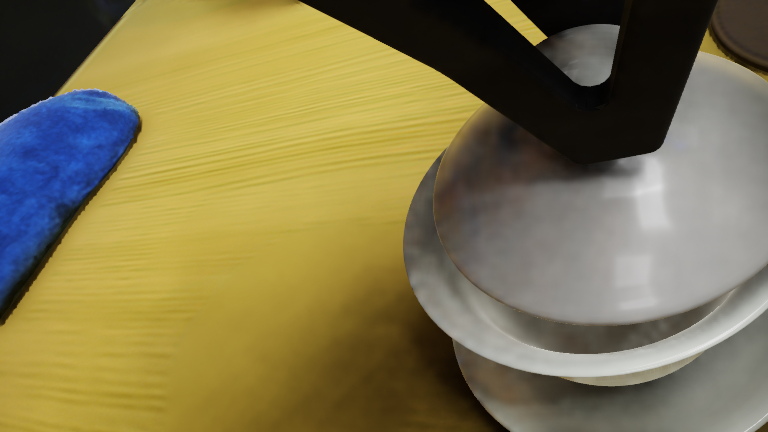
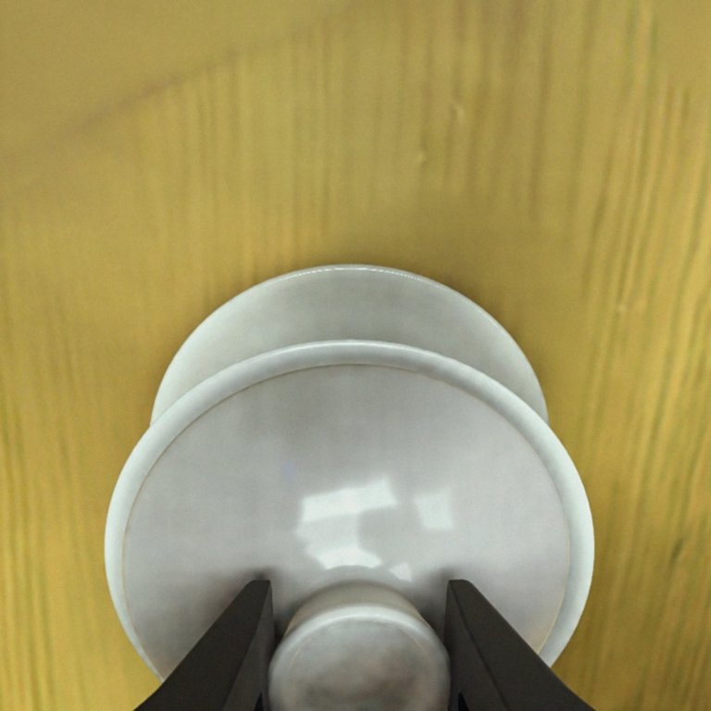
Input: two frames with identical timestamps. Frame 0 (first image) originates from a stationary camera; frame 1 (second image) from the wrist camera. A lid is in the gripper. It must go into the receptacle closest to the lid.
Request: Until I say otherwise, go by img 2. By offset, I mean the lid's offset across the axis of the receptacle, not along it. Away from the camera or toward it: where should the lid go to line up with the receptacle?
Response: Away from it
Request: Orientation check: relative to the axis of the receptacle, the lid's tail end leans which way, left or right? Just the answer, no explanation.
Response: Right
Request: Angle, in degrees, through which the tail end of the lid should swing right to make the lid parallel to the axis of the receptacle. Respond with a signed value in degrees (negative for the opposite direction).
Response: -3
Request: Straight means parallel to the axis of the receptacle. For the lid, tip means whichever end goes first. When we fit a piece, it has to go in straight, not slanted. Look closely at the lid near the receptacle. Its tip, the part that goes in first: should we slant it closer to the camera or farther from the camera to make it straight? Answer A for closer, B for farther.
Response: A
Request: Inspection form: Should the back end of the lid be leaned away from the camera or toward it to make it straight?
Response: The back end should be leaned 2° away from the camera.
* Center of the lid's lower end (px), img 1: (599, 170)
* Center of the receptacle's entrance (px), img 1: (579, 195)
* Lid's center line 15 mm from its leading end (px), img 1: (588, 121)
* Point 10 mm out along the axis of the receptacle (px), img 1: (571, 166)
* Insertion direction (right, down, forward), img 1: [0.41, 0.62, 0.66]
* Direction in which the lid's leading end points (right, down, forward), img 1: [0.40, 0.58, 0.71]
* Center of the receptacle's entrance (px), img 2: (348, 570)
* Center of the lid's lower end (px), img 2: (348, 570)
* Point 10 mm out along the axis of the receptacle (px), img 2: (348, 606)
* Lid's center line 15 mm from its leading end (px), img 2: (354, 627)
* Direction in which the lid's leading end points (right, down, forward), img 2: [-0.06, -0.31, 0.95]
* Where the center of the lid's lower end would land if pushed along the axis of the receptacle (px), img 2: (348, 544)
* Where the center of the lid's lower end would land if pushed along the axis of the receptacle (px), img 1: (604, 193)
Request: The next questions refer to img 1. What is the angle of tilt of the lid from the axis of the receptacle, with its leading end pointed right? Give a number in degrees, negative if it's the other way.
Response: -1
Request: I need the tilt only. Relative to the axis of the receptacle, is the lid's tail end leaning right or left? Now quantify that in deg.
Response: 1 deg right
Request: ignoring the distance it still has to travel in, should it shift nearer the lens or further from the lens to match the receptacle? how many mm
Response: further from the lens, 1.1 mm
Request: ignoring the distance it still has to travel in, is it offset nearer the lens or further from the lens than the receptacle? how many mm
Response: nearer the lens, 1.1 mm
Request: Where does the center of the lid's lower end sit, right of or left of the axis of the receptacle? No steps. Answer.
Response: Right
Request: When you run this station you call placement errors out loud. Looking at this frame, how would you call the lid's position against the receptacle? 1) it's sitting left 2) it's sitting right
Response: 2
